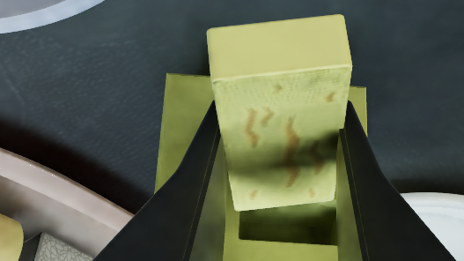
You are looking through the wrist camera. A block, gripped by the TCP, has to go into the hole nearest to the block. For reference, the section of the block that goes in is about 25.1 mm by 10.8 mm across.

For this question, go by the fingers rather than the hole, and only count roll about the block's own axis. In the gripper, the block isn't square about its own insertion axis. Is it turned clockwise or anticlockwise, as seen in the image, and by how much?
anticlockwise, 8°
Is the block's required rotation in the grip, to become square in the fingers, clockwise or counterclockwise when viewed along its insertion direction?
Clockwise
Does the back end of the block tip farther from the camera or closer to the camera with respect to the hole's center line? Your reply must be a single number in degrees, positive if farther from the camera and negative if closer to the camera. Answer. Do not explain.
-6
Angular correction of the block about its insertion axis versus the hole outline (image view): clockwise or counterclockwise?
clockwise
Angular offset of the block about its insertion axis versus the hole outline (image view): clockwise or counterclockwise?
counterclockwise
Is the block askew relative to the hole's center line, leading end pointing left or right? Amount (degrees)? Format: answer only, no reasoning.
5° right
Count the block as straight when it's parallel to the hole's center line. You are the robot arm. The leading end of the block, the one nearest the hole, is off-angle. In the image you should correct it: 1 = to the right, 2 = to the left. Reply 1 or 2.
2
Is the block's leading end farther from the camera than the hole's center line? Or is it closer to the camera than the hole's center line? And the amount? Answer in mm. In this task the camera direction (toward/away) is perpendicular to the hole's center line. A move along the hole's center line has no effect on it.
4 mm farther
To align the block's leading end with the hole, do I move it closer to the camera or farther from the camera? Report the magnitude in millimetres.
4 mm closer
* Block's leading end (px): (282, 186)
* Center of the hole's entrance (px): (291, 219)
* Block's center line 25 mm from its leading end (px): (281, 150)
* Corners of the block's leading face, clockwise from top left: (231, 171), (328, 160), (334, 201), (235, 212)
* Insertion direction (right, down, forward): [-0.07, 0.51, 0.86]
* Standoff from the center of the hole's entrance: 9 mm
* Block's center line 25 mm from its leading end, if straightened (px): (293, 143)
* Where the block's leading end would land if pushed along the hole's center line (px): (278, 199)
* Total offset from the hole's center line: 6 mm
